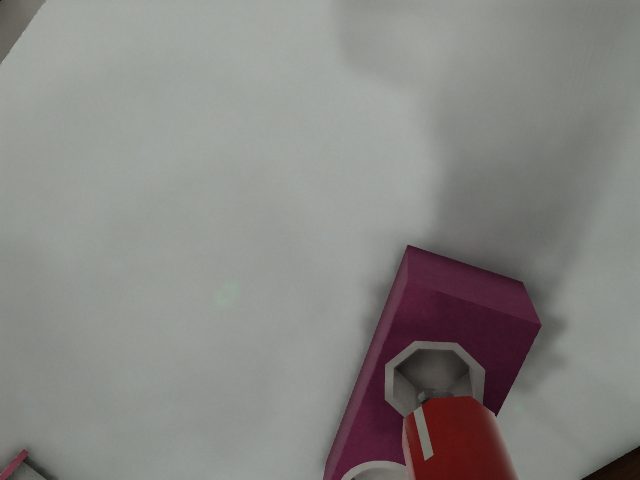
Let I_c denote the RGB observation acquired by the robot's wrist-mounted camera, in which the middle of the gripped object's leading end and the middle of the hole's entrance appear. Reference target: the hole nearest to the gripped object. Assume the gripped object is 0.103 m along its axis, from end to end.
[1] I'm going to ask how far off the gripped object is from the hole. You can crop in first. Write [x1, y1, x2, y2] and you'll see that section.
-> [320, 270, 530, 480]
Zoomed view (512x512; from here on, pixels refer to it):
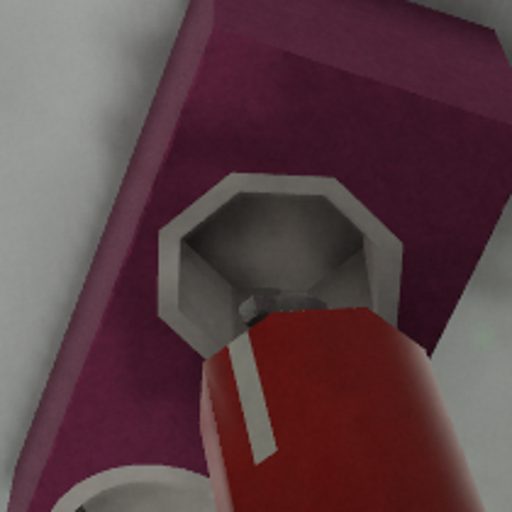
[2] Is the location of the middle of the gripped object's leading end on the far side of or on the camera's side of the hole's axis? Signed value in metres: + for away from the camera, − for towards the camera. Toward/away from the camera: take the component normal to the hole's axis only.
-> -0.005
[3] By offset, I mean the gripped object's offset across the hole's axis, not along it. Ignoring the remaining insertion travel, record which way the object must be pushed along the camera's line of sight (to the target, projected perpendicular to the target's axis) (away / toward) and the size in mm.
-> Away, 5 mm
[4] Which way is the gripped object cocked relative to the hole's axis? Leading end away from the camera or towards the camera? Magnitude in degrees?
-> 13.6° towards
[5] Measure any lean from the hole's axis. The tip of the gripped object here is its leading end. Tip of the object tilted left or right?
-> Left
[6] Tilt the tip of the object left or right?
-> Right
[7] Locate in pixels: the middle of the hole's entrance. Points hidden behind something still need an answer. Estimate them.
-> (277, 280)
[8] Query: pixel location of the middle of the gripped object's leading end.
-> (289, 313)
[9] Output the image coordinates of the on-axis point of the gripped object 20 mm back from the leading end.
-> (317, 412)
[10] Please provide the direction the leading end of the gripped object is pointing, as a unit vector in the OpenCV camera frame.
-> [-0.05, -0.53, 0.85]
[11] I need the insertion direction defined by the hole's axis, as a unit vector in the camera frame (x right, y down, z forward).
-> [0.14, -0.33, 0.93]
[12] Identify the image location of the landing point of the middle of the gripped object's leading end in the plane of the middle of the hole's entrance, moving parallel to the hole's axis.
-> (284, 253)
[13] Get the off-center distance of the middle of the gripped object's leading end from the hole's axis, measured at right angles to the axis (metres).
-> 0.006
